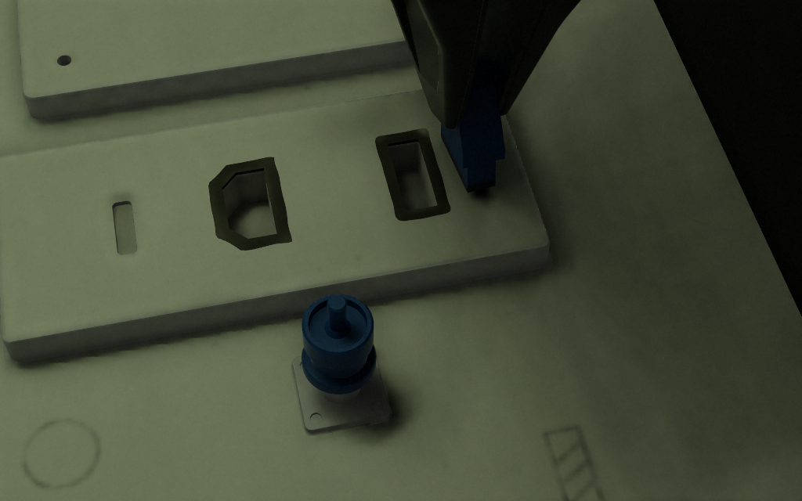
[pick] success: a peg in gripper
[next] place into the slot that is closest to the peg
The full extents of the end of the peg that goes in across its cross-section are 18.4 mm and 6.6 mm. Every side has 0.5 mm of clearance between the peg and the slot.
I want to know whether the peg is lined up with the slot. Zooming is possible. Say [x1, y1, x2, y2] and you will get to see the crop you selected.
[280, 0, 570, 290]
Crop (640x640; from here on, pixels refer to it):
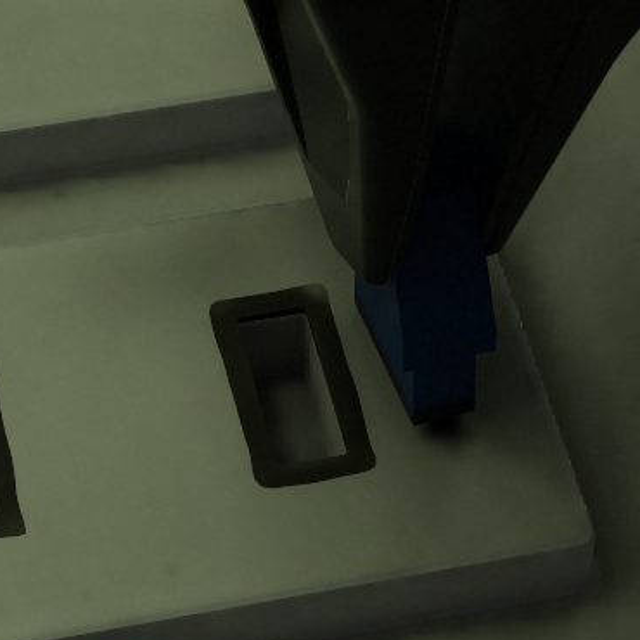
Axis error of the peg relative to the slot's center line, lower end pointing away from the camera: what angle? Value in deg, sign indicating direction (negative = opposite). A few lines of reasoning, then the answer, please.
If it were straight, the peg would be seen about 39° from end-on
It's seen about 44° from end-on
Its back end leans 44 - 39 = 5° away from the camera, so its lower end points towards the camera
Final answer: -5
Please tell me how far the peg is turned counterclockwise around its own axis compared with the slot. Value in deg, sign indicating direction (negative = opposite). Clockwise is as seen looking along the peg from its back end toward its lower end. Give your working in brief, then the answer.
Across its lower end, its midline runs from (383, 363) to (444, 348)
Matched to the slot, that would run from (382, 361) to (444, 349)
So it's rolled about 5° counterclockwise
Final answer: 5
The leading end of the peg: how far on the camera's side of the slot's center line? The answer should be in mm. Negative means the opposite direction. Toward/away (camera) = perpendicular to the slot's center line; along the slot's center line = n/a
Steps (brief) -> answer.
Lower end at (413, 355), slot at (291, 384)
Gap along the axis ≈ 1.2 mm
Pushed straight in, it lands at (413, 362)
Its miss has a component of 28.9 px away from the camera
Scale that way ≈ 7.76 px/mm
Offset = 28.9 / 7.76 = 3.7 mm
Final answer: -3.7
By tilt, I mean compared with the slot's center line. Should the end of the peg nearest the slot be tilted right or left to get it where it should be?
left
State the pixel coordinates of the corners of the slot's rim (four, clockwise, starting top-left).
(235, 317), (306, 305), (350, 454), (276, 466)
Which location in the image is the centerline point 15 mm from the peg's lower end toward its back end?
(415, 248)
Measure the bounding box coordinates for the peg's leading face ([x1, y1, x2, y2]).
[354, 287, 475, 426]
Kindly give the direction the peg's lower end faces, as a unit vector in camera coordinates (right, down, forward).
[0.03, 0.64, 0.77]
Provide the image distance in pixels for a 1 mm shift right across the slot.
9.9
